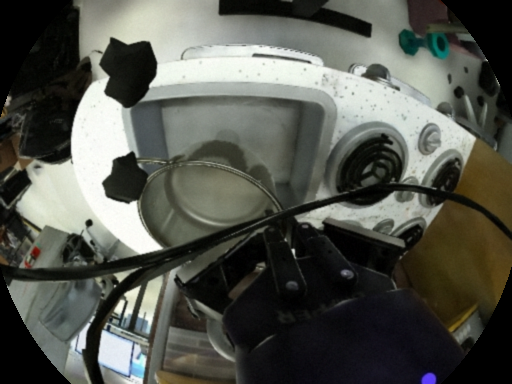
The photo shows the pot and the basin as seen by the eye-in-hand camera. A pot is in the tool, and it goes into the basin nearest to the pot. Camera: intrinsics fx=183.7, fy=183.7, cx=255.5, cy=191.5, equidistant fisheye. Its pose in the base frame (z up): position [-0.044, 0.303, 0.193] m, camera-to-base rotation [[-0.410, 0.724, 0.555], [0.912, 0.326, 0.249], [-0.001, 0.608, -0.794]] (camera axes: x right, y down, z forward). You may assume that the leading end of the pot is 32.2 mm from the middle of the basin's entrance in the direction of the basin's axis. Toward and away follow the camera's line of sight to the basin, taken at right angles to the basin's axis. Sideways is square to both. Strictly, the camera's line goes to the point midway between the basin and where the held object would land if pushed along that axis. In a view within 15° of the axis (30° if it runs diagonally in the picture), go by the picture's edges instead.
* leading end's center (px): [219, 188]
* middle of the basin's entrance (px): [220, 162]
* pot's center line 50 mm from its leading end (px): [209, 221]
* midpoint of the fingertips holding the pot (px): [276, 217]
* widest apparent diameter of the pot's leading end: 94 px
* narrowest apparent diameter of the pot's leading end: 76 px
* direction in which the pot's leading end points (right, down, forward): [0.03, -0.60, 0.80]
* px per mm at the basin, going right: 0.8
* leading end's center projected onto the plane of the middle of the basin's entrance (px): [223, 172]
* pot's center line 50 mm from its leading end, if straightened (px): [211, 221]
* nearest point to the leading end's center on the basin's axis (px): [215, 177]

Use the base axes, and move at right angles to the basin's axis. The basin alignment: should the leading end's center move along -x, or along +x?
-x

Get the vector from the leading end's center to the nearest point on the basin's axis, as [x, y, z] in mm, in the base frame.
[-11.5, -7.9, 0.0]

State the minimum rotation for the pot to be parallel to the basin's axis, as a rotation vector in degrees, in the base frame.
[-2, 0, 0]

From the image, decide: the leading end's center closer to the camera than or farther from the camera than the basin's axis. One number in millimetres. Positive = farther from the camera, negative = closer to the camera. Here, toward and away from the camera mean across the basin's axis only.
+12

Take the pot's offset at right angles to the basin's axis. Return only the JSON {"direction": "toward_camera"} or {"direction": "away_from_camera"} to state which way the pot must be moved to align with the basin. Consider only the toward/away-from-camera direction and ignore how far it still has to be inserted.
{"direction": "toward_camera"}
